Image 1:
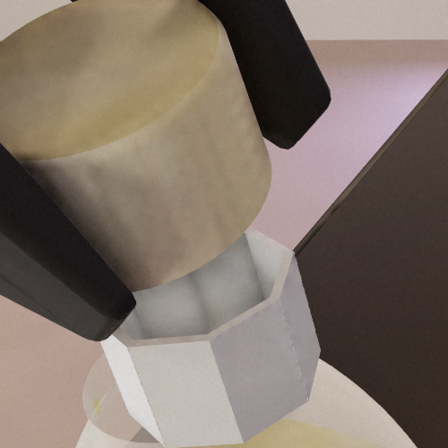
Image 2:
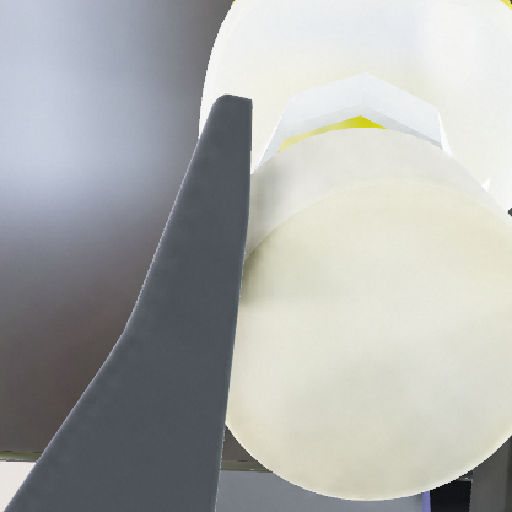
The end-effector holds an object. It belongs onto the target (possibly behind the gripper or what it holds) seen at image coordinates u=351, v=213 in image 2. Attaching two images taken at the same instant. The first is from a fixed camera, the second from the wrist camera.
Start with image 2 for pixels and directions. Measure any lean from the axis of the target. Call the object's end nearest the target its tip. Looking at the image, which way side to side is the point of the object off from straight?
Left
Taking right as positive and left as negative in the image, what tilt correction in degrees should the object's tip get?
10°
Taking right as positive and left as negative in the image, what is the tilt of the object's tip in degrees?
-10°
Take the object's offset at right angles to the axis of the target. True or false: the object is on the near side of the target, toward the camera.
False
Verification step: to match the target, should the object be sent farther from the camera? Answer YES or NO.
NO
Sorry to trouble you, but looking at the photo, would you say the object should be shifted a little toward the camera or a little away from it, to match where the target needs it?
toward
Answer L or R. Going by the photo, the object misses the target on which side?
R
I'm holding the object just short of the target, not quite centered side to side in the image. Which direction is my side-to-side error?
Rightward.
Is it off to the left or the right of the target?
right
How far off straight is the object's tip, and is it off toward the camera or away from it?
5°, away from the camera
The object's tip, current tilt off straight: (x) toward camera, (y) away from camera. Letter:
y
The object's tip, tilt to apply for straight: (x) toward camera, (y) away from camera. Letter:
x
